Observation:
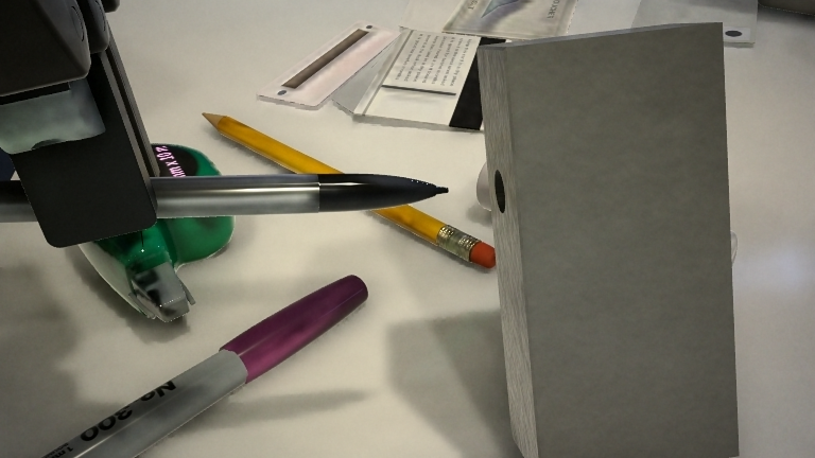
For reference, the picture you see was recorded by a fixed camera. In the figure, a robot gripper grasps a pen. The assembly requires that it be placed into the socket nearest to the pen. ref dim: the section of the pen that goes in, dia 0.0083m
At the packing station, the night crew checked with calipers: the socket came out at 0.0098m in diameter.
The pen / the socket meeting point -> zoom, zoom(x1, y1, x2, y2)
zoom(290, 70, 540, 320)
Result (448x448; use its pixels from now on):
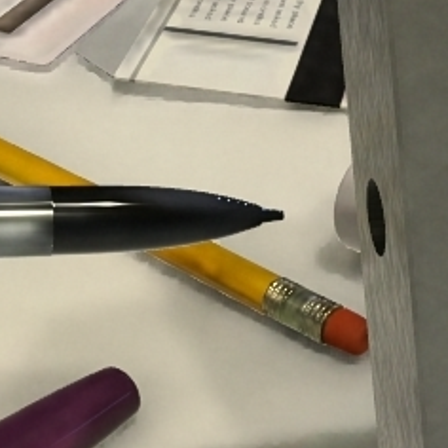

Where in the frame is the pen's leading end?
(283, 215)

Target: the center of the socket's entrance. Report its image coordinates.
(375, 217)

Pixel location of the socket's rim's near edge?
(384, 216)

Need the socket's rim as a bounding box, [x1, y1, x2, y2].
[366, 178, 385, 256]

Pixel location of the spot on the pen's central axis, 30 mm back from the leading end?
(37, 221)

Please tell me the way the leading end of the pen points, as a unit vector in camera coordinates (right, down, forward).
[0.98, -0.03, 0.19]

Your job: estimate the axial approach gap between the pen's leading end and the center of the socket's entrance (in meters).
0.012 m

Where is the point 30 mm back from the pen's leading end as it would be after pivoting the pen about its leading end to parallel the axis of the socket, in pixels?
(38, 247)

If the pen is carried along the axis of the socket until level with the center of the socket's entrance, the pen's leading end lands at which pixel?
(375, 203)

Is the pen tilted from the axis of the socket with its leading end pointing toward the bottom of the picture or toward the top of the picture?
down

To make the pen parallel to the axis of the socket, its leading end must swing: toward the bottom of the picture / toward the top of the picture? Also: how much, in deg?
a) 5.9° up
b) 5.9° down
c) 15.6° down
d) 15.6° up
a

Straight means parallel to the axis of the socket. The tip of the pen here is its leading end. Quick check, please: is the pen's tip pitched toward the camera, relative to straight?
No

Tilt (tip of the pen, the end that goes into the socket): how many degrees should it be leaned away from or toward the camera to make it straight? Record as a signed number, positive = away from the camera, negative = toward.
-4.9°

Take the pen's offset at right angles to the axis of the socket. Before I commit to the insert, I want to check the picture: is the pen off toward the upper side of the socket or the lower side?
It's off toward the upper side in the picture.

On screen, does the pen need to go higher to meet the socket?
No
